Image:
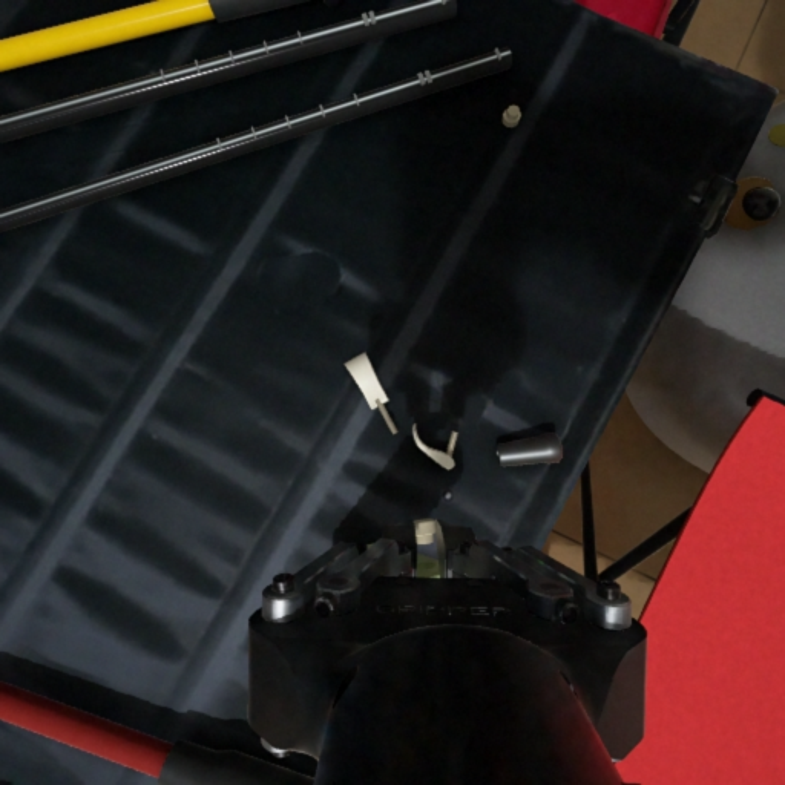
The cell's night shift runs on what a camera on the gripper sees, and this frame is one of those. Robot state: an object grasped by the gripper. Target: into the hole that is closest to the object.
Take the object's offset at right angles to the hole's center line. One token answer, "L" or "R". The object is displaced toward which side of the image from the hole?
R
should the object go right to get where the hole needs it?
no
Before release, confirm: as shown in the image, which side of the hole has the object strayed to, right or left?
Right
